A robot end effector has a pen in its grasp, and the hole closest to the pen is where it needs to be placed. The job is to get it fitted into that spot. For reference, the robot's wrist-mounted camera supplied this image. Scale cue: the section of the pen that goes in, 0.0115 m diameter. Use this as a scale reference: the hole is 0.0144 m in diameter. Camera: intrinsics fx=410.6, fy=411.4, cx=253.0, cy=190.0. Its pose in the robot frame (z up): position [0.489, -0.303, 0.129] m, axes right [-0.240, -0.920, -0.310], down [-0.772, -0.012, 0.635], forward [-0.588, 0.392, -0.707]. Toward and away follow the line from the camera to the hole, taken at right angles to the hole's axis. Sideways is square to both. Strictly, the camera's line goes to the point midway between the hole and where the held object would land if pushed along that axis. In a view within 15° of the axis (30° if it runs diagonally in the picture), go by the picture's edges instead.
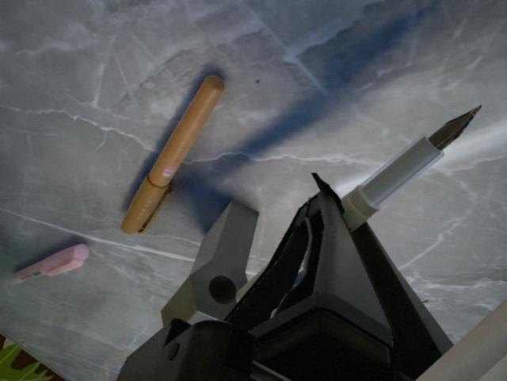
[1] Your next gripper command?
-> Swing the pen's rear end 11° closer to the camera, pivoting on its leading end. Move the pen 10 mm up in the image. Then slide it straight in.
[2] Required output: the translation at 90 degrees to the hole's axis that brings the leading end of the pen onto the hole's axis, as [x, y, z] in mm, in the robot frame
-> [6.7, 7.2, -2.7]
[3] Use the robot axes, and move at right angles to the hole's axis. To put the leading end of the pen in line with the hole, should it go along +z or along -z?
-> -z
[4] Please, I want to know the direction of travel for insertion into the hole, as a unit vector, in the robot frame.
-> [-0.74, 0.68, 0.00]
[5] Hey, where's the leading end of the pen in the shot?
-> (242, 300)
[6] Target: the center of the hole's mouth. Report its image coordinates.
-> (222, 289)
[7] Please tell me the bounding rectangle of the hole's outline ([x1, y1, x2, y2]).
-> [208, 275, 236, 304]
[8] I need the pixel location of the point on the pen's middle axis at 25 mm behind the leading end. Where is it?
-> (275, 274)
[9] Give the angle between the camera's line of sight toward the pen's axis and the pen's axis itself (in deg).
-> 45
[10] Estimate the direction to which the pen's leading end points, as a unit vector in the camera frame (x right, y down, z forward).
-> [-0.57, 0.61, 0.55]
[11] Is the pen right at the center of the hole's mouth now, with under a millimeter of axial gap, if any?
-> no
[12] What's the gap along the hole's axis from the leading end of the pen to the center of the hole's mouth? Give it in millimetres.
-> 5 mm
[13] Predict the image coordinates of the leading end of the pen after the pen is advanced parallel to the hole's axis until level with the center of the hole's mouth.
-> (238, 304)
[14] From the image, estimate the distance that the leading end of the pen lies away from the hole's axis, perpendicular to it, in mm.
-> 10
